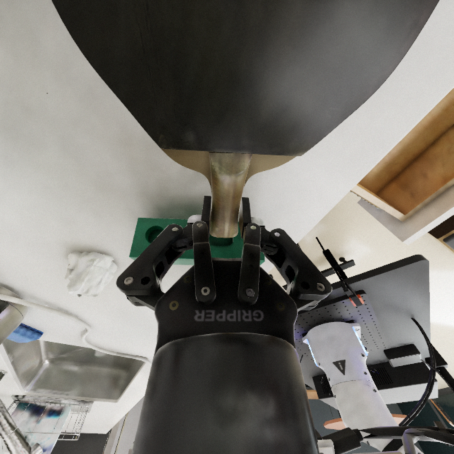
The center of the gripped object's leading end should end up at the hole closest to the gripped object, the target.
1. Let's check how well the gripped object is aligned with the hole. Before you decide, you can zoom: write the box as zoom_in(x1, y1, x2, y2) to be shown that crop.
zoom_in(140, 130, 290, 280)
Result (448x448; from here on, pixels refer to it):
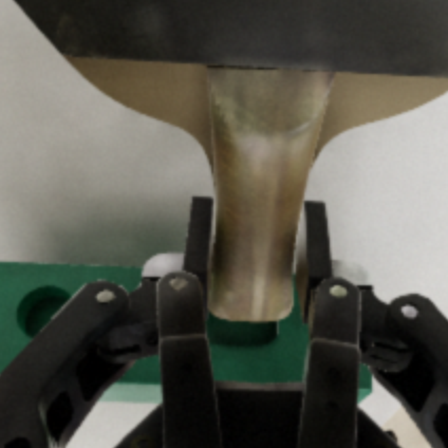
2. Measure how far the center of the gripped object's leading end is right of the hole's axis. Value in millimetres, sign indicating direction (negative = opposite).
3.3
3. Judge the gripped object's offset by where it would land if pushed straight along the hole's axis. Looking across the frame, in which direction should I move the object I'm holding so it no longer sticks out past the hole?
To the left.
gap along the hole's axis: 20.7 mm
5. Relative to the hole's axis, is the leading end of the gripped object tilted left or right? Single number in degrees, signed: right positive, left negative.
0
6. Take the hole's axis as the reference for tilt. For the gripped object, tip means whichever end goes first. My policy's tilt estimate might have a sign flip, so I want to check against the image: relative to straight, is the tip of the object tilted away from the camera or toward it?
The tip is tilted toward the camera.
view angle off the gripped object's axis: 34 degrees
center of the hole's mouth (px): [238, 319]
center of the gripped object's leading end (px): [248, 299]
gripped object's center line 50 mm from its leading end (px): [258, 207]
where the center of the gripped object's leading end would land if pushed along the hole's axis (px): [246, 318]
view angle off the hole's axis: 20 degrees
